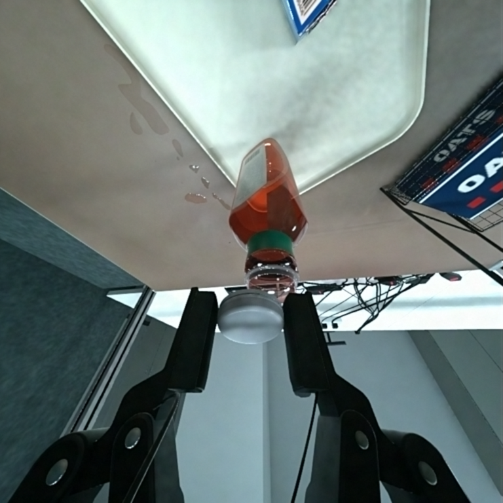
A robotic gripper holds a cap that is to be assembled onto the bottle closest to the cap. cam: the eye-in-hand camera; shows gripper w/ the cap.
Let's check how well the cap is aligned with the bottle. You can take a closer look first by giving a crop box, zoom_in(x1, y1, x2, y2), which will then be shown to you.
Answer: zoom_in(170, 230, 320, 380)
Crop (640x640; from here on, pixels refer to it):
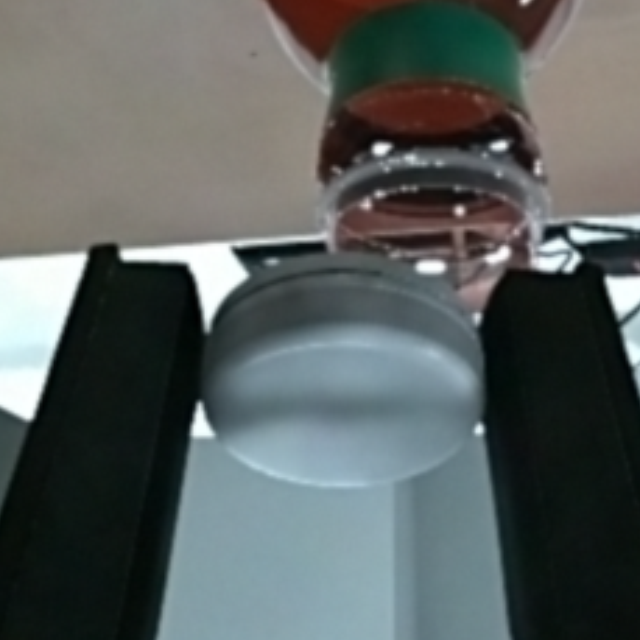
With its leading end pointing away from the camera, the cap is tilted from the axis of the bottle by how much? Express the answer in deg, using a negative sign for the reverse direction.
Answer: +15
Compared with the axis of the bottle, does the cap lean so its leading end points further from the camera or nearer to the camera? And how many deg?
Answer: further, 15°
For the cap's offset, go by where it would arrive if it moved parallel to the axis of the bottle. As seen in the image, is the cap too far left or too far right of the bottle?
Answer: Too far left
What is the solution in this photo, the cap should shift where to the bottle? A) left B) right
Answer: B
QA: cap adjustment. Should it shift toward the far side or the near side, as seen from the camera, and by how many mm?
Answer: Far side, 5.2 mm
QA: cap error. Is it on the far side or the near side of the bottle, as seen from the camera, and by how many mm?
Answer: Near side, 5.2 mm
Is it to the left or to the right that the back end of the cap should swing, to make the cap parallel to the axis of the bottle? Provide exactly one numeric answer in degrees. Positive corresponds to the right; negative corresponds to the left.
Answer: -3
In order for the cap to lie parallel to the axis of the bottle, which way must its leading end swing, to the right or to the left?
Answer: right
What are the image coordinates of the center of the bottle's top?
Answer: (433, 298)
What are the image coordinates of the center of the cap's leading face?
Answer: (343, 343)
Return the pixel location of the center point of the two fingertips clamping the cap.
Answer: (343, 272)
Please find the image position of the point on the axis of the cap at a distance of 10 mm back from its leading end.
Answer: (342, 407)
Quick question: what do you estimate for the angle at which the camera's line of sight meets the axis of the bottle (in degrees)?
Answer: 67°
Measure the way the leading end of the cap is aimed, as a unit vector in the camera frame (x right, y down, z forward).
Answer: [0.00, -0.56, 0.83]
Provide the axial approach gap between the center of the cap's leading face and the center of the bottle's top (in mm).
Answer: 9.6 mm
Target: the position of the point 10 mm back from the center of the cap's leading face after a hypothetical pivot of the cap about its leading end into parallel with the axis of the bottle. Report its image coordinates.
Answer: (339, 415)
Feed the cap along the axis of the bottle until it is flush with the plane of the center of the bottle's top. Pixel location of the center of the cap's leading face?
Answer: (345, 283)
